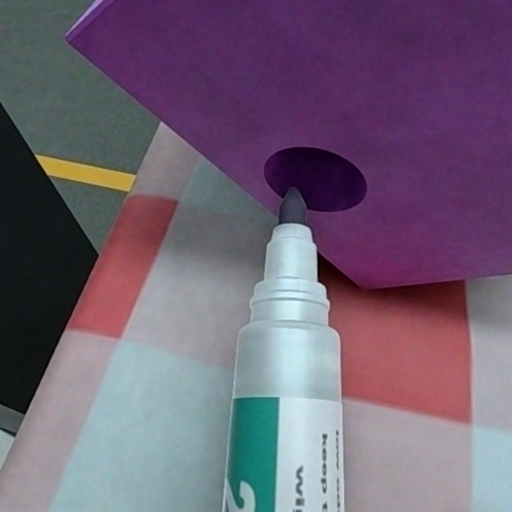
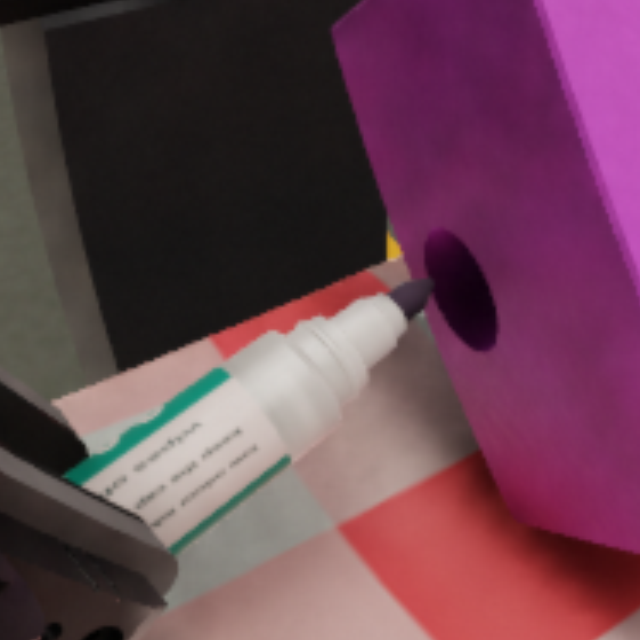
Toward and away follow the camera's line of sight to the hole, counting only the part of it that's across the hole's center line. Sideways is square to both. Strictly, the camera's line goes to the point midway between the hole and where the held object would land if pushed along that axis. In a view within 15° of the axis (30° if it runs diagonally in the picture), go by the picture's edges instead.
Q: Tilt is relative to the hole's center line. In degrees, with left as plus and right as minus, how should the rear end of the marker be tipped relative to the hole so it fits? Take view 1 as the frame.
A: +12°

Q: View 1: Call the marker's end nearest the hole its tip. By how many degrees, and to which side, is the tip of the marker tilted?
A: 12° to the left

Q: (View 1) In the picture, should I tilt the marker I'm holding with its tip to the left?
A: No

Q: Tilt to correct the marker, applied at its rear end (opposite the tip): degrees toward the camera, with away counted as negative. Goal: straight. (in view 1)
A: 5°

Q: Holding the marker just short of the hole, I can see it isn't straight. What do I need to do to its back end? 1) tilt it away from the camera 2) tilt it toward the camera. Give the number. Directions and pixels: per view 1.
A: 2

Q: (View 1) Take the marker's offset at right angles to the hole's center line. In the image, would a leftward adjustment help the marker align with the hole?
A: No
